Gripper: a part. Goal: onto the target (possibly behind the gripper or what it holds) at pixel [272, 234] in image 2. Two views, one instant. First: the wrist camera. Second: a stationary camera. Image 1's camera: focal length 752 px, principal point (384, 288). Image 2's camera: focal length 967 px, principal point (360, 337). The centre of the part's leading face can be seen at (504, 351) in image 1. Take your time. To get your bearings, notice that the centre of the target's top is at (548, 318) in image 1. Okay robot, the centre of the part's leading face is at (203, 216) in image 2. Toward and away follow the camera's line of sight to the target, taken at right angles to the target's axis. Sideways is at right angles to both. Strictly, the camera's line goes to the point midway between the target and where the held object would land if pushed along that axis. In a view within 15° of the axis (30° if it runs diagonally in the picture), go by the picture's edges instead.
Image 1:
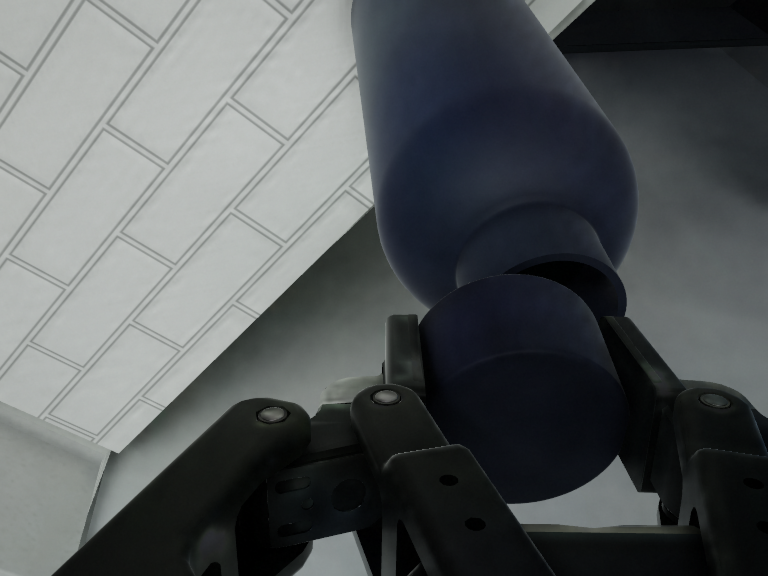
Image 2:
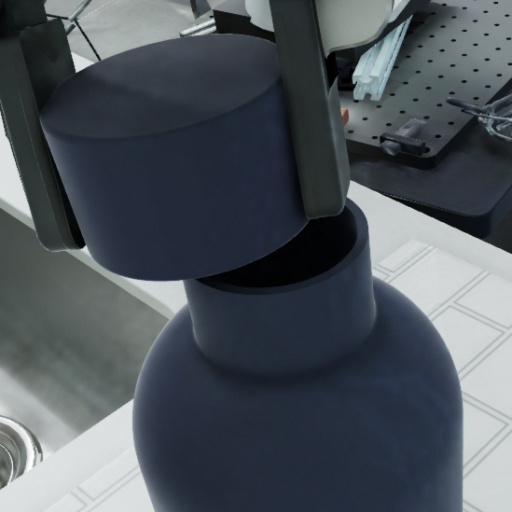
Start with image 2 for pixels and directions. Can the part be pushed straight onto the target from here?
Not yet. Tilt the part's back end 4° to the right and 5° nearer to the camera, pivoting on its leading end. Shift the part 11.9 mm to the right and 0.9 mm further from the camera. Then slide it straight on.
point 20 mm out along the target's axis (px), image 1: (572, 379)
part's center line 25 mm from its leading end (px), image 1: (520, 430)
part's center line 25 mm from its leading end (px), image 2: (167, 88)
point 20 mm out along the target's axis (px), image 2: (257, 141)
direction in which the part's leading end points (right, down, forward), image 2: [0.15, 0.78, 0.60]
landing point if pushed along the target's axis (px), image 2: (210, 247)
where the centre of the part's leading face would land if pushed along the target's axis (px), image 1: (498, 330)

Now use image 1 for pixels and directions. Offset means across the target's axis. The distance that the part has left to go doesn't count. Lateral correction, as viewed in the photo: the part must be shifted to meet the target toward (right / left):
Right

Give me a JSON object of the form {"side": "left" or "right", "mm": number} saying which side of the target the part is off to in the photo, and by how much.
{"side": "left", "mm": 11.9}
